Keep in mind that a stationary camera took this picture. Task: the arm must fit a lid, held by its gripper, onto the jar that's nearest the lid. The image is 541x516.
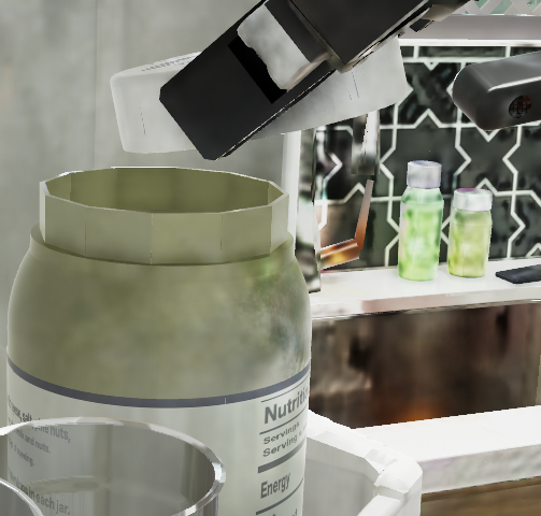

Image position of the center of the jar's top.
(164, 187)
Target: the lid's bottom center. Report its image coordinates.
(265, 120)
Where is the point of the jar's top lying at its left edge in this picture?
(39, 183)
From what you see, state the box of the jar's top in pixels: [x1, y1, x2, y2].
[39, 166, 286, 212]
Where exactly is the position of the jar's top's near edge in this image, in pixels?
(158, 212)
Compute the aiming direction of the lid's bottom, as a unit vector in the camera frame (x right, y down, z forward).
[0.19, 0.96, 0.22]
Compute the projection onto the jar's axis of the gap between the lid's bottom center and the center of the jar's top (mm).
21.2
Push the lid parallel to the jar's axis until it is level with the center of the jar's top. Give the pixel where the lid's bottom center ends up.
(262, 200)
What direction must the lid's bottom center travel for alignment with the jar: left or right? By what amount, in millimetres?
26.6 mm left
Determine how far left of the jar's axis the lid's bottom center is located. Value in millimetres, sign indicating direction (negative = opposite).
-26.6
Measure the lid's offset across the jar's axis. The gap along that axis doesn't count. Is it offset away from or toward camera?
Toward
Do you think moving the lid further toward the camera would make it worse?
Yes
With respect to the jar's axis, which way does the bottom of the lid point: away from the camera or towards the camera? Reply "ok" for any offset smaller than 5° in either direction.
ok
